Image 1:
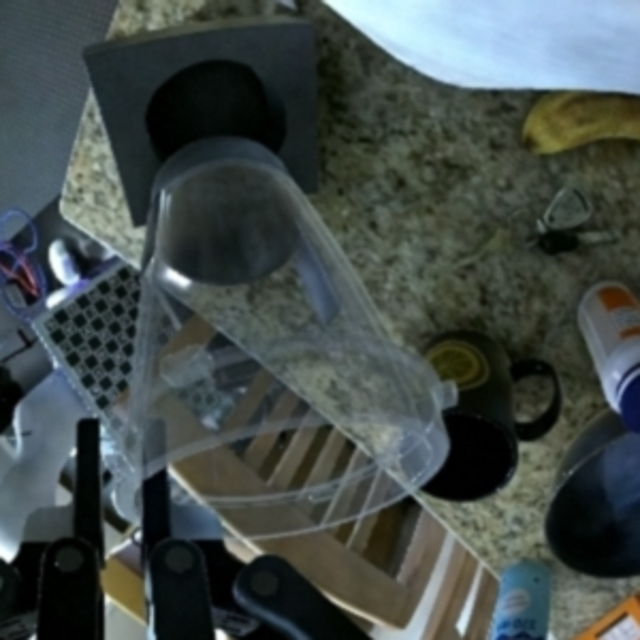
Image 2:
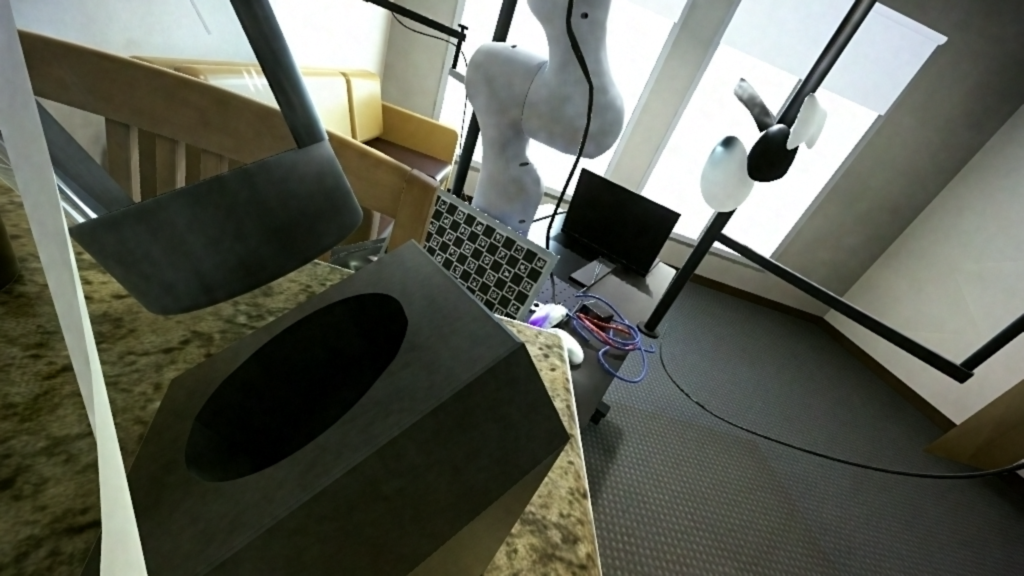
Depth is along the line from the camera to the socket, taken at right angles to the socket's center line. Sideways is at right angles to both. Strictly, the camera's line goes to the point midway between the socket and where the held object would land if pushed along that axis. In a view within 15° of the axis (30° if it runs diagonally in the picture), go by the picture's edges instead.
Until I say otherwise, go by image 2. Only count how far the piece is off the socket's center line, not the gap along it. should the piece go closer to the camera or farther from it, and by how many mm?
closer to the camera, 25.4 mm
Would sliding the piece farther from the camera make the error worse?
Yes
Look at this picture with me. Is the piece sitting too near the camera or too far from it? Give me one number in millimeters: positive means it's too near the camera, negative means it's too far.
-25.4 mm
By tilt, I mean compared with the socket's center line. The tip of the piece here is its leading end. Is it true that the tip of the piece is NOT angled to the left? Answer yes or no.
no
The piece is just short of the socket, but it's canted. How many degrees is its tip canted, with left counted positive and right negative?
+6°
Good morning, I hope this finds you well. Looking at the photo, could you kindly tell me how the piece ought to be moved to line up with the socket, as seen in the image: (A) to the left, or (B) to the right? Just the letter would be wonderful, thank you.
A
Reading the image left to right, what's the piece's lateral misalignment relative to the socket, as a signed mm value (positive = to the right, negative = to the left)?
+16.0 mm
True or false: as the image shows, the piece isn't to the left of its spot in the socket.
True
